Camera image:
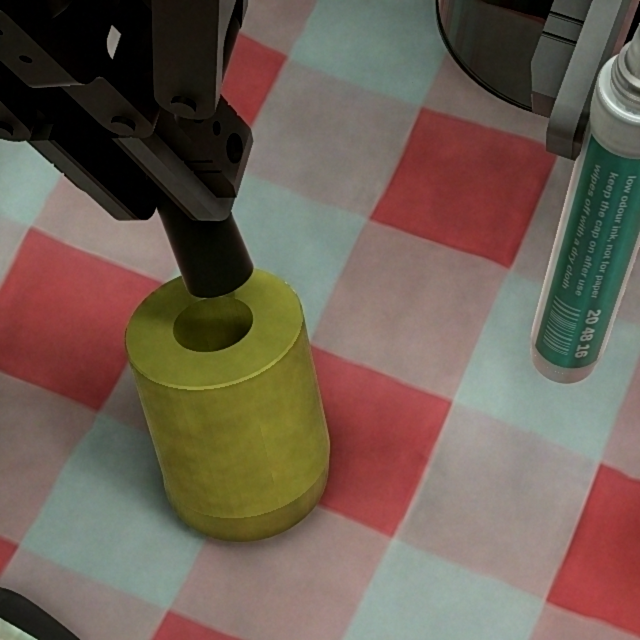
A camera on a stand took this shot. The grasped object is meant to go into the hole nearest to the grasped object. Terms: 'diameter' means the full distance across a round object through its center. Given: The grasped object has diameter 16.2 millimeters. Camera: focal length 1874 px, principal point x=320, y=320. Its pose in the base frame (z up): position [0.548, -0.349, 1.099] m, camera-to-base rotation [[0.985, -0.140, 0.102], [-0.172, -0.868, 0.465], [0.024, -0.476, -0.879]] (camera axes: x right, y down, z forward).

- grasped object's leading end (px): x=220, y=277
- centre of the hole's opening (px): x=212, y=324
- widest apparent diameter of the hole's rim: 82 px
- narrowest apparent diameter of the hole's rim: 53 px
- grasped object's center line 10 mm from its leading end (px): x=206, y=242
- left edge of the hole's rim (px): x=173, y=333
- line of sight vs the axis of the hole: 49°
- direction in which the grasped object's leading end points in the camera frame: [0.29, 0.79, 0.55]
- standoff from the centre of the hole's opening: 13 mm
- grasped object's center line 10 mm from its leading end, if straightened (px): x=212, y=244
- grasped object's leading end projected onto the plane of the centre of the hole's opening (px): x=230, y=318
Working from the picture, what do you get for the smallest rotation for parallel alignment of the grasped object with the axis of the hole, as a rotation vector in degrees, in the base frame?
[8, 7, -2]
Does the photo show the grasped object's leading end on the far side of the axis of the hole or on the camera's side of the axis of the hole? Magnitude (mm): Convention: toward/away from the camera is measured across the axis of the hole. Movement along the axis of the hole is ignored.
0 mm
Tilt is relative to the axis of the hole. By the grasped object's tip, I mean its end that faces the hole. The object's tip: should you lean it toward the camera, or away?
away
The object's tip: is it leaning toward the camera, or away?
toward
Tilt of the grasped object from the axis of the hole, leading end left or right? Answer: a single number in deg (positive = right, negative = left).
+7
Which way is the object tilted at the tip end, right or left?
Right
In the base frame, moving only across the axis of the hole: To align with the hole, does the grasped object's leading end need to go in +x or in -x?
-x
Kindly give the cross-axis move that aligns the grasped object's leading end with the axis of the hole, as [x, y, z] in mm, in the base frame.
[-4.2, -0.6, -0.3]
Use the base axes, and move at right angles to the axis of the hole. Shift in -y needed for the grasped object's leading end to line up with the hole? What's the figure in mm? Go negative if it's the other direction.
+1
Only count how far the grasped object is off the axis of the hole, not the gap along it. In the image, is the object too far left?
No
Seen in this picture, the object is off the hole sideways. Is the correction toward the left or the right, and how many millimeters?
Toward the left, 4 mm
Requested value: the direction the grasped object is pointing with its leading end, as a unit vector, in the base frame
[0.23, -0.48, -0.85]
